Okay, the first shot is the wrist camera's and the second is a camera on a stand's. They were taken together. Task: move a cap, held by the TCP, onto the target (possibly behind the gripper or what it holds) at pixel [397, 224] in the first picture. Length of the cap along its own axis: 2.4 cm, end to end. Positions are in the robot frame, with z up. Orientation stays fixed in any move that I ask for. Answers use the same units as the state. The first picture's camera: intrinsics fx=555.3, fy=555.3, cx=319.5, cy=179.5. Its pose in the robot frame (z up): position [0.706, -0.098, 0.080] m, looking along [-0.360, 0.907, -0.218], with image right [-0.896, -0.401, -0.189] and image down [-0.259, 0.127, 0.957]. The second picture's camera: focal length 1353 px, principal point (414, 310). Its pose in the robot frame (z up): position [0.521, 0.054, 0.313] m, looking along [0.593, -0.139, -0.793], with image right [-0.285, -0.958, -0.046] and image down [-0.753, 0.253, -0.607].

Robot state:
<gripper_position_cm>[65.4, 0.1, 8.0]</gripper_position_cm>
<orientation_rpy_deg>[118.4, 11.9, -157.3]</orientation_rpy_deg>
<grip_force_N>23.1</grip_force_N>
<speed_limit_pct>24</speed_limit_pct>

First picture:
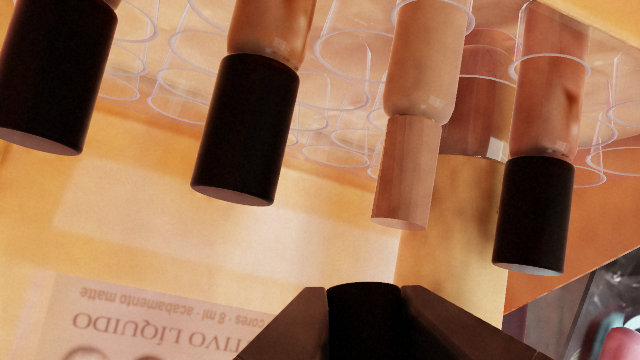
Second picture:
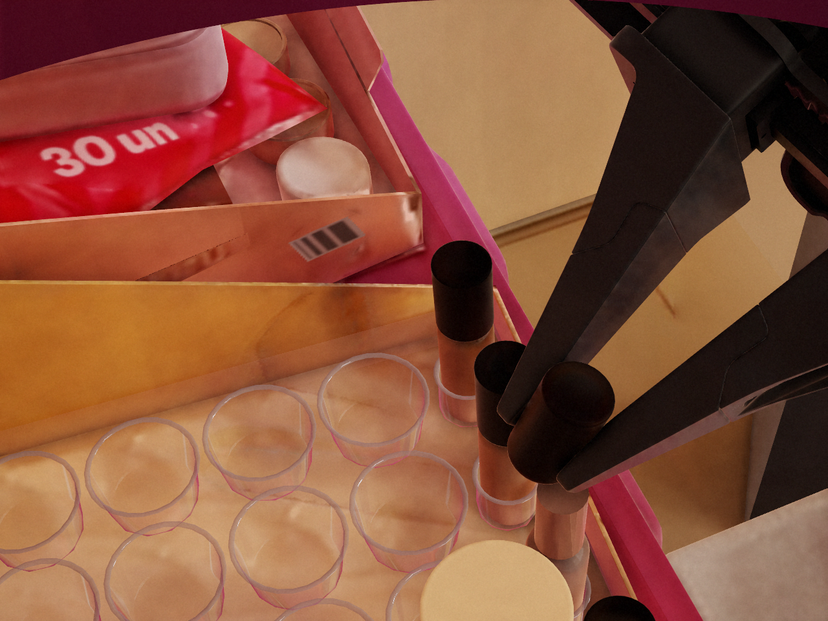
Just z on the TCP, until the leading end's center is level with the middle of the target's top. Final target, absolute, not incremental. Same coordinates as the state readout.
[65.4, 0.1, 6.7]
